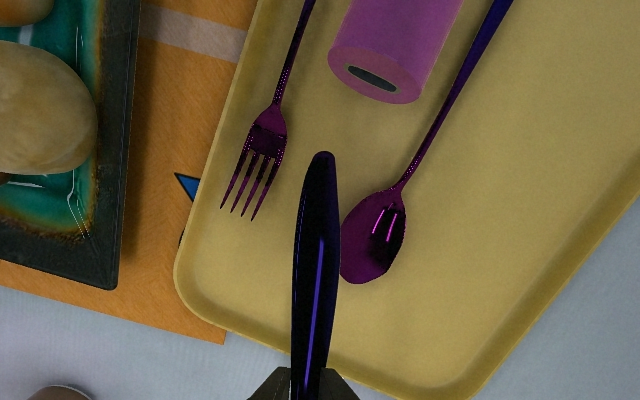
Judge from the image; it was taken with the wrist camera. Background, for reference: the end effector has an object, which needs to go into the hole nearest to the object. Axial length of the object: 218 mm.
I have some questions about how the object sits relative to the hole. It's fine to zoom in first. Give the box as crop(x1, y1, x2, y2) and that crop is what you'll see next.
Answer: crop(160, 0, 530, 370)
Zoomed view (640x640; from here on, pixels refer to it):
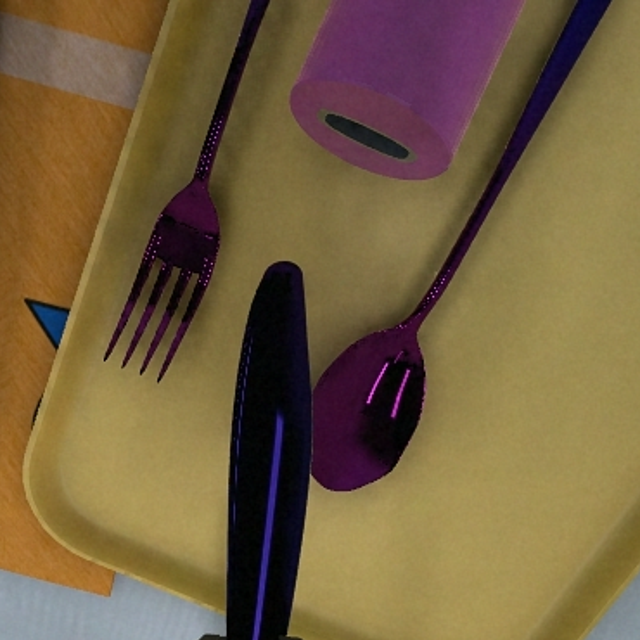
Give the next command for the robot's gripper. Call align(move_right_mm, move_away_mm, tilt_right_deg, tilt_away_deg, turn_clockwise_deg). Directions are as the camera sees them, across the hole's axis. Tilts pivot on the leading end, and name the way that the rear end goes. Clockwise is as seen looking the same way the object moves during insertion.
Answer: align(5.1, 1.4, -20, 0, 0)
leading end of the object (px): (285, 260)
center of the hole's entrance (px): (366, 137)
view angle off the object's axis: 83 degrees
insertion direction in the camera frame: [0.41, -0.91, -0.06]
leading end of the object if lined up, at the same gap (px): (306, 271)
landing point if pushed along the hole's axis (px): (346, 124)
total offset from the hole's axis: 5.3 mm
